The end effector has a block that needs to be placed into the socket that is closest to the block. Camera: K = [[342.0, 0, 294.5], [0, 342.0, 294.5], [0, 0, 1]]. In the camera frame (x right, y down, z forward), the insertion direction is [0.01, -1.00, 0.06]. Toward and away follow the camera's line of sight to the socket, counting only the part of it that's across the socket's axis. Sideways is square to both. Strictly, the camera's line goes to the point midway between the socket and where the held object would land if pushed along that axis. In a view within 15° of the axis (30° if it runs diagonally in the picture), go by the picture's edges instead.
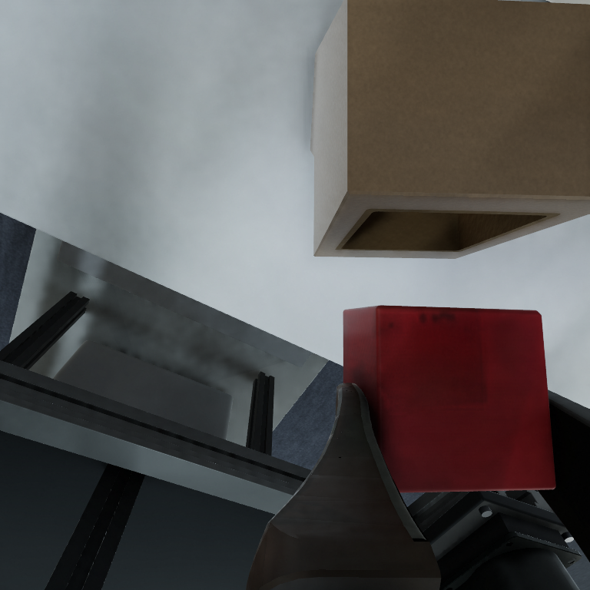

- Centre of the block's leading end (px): (425, 308)
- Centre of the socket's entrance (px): (424, 235)
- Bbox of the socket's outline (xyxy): [340, 211, 551, 250]
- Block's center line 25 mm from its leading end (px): (427, 380)
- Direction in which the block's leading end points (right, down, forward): [0.00, -1.00, 0.07]
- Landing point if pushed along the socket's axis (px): (424, 232)
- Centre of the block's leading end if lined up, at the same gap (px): (425, 308)
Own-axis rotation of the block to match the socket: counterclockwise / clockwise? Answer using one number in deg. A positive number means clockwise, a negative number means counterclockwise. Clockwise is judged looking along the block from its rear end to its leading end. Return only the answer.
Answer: -1
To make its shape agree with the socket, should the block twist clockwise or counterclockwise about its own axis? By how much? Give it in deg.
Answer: 1 degree counterclockwise
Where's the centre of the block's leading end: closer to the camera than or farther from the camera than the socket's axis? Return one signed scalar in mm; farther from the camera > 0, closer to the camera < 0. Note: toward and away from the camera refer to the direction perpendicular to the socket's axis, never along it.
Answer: -4.7
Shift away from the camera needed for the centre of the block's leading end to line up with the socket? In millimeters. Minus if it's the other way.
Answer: 4.7
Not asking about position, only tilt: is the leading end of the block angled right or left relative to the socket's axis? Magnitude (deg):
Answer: 0 degrees
